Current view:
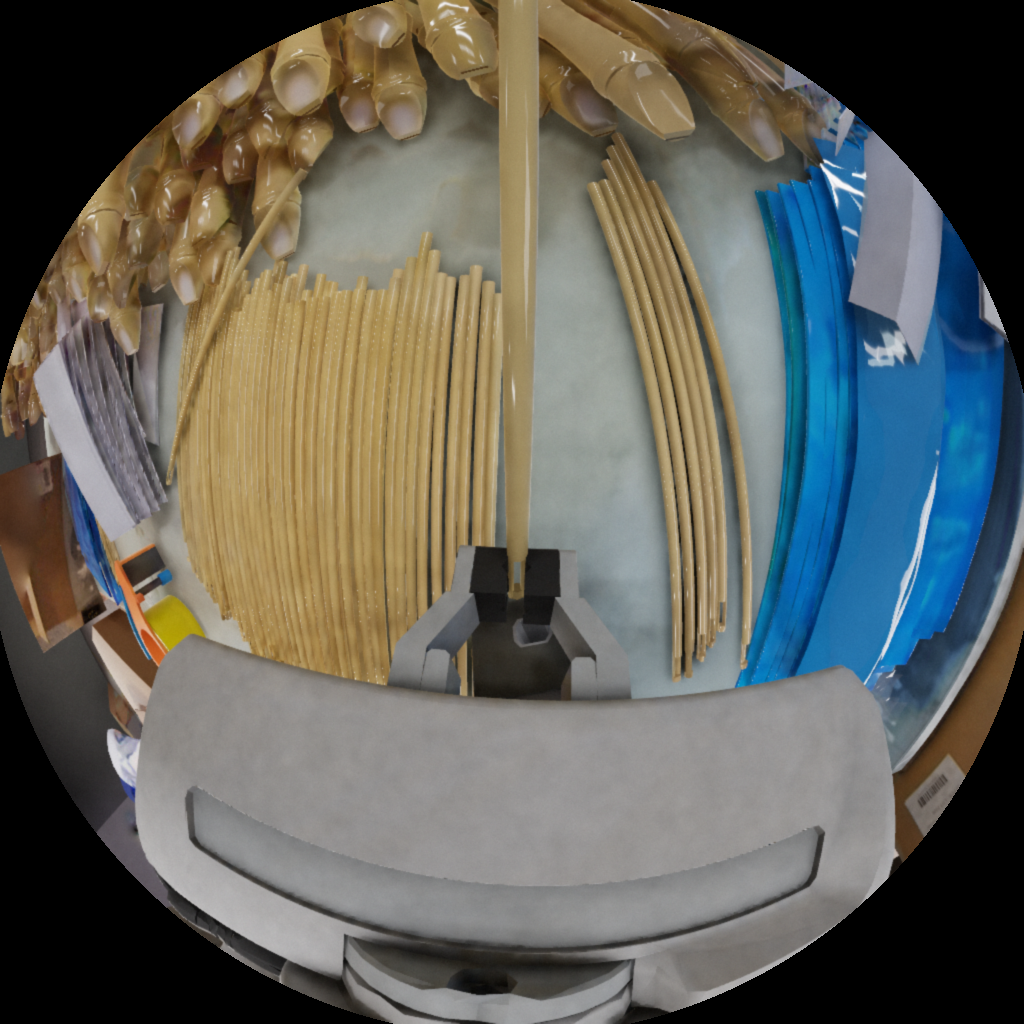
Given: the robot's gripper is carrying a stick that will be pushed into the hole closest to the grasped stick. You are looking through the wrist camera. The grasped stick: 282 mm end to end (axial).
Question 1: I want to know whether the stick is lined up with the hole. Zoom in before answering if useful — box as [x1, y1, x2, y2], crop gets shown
[440, 510, 600, 670]
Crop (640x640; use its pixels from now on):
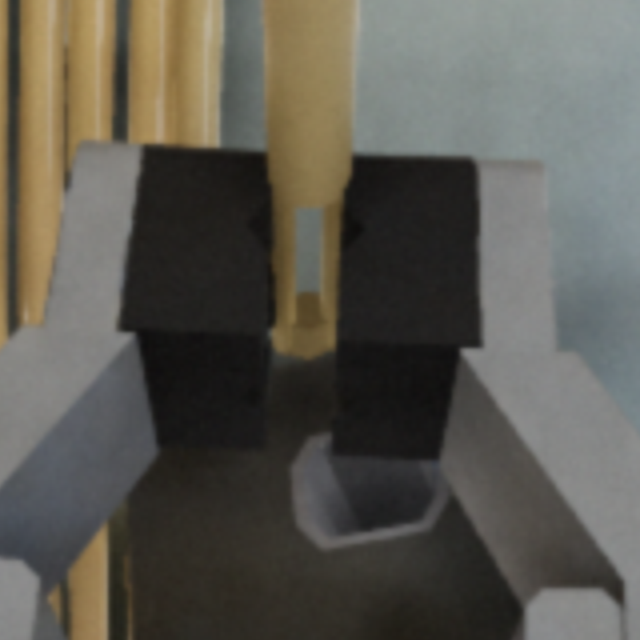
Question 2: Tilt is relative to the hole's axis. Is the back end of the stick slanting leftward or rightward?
It slants rightward.
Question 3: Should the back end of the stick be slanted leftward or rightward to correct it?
It should be slanted leftward.
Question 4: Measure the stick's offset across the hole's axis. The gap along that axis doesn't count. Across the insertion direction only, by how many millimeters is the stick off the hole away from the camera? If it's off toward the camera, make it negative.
+7 mm
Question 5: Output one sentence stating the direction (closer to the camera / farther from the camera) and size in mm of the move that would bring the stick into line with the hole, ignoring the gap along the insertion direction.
Move it 7 mm closer to the camera.
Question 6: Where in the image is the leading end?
(307, 339)
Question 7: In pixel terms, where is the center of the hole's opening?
(369, 481)
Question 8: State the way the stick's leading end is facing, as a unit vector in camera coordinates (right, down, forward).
[0.00, 0.71, 0.71]
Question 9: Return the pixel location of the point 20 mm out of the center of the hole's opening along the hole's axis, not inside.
(320, 374)
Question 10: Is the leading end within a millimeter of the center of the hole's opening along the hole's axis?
no
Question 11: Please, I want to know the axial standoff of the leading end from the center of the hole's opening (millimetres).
15 mm
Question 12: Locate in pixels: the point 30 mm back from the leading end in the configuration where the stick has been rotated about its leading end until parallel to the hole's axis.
(207, 111)
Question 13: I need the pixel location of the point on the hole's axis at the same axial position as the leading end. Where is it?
(333, 402)
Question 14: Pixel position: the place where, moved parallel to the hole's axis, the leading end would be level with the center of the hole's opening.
(344, 424)
